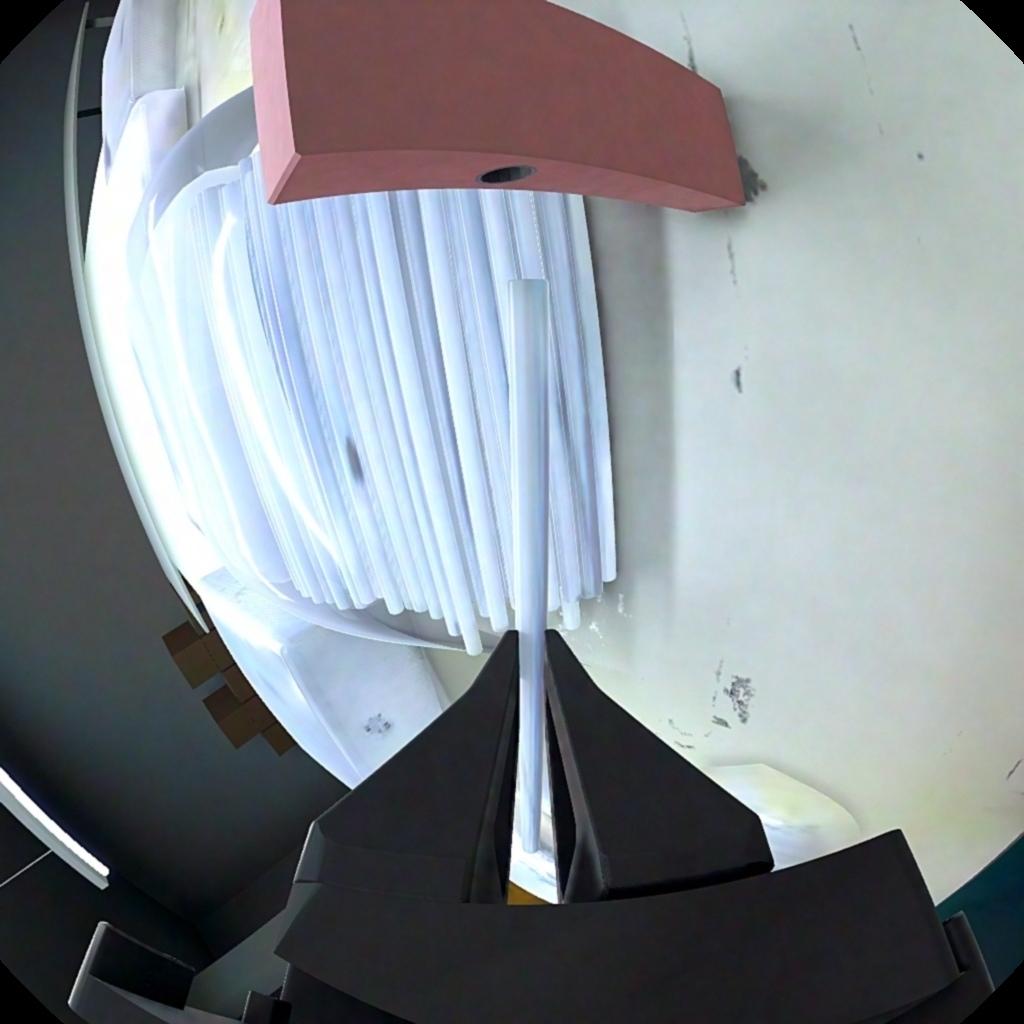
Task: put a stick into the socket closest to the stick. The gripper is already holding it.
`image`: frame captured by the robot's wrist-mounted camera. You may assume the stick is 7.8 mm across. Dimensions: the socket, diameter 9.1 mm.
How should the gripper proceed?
Tilt the stick's back end 8 deg right, pivoting on its leading end. Shift the stick 4 mm to the near side. Then slide it straight in.
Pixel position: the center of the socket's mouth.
x=506, y=175
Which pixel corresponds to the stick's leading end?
x=527, y=279
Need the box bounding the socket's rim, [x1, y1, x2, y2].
[480, 166, 531, 182]
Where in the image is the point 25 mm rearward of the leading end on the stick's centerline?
x=529, y=410
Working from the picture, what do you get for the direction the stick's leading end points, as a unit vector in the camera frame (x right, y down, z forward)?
[-0.03, -0.90, -0.43]
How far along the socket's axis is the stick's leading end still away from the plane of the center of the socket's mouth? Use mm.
20 mm
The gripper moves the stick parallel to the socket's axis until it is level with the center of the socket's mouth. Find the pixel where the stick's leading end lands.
x=508, y=181
